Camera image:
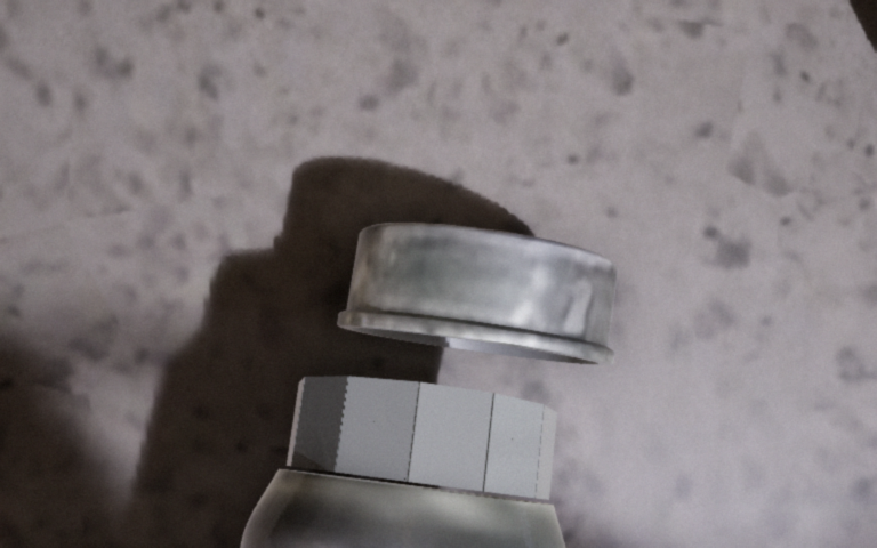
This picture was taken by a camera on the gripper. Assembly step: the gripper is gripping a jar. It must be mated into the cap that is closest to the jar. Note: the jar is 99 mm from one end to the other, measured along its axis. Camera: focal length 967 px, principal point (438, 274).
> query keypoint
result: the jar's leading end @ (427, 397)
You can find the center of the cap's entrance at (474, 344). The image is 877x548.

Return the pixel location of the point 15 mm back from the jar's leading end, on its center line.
(413, 505)

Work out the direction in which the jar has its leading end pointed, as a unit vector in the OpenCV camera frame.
[0.12, -0.97, 0.22]

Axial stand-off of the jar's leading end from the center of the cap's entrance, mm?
9.1 mm

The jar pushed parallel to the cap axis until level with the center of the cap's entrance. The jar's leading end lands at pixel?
(435, 334)

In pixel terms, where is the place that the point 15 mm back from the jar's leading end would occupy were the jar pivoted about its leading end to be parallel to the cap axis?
(412, 504)

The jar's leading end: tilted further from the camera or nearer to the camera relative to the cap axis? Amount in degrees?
6 degrees further

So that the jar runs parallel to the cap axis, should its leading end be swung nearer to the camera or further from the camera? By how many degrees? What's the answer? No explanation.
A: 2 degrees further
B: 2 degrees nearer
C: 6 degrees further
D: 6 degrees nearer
D

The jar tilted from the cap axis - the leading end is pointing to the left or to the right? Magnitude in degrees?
1 degree left

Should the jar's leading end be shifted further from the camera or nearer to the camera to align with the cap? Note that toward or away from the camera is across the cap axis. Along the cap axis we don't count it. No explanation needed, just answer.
further
